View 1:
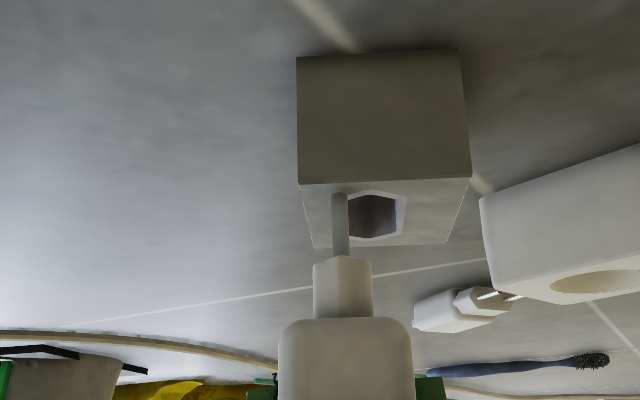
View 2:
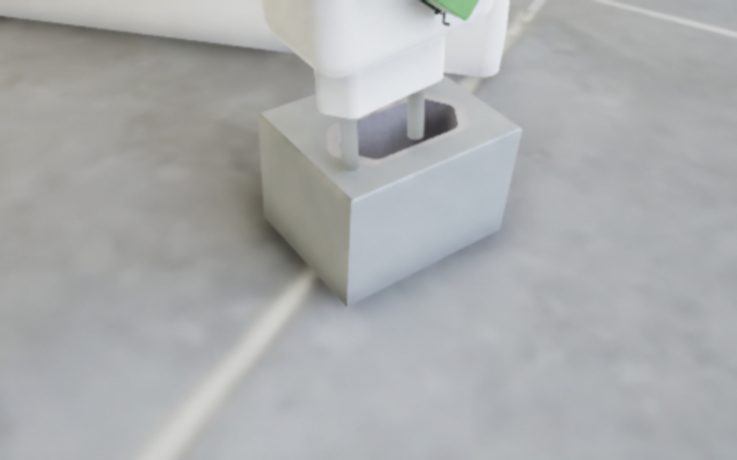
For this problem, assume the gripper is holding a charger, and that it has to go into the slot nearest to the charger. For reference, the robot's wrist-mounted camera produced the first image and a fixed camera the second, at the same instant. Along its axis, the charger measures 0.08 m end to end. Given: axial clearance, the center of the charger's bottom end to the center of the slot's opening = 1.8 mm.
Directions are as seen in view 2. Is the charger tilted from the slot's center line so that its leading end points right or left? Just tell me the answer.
Right
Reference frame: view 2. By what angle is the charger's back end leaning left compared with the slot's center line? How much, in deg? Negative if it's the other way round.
4.3
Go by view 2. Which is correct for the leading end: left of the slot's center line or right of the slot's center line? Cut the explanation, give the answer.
Left
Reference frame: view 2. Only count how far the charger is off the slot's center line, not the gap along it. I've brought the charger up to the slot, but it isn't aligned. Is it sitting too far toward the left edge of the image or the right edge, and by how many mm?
The left edge, 3.2 mm
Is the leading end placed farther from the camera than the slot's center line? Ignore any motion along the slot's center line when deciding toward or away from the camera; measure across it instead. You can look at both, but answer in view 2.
No
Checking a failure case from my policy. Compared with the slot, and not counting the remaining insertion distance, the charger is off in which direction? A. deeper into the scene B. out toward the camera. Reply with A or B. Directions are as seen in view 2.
B
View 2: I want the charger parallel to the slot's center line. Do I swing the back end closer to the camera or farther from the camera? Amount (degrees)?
Farther, 3.4 deg
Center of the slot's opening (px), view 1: (368,218)
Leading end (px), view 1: (340,212)
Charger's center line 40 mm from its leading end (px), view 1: (346,375)
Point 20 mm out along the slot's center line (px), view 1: (372,293)
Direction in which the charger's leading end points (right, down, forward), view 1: [-0.02, -0.89, 0.45]
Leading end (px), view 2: (383,150)
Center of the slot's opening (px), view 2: (399,127)
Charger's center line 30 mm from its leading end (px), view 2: (380,33)
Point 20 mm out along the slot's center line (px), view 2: (405,53)
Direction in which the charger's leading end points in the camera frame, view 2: [0.03, 0.70, 0.71]
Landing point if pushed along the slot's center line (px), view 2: (383,156)
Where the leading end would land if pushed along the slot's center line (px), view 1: (339,205)
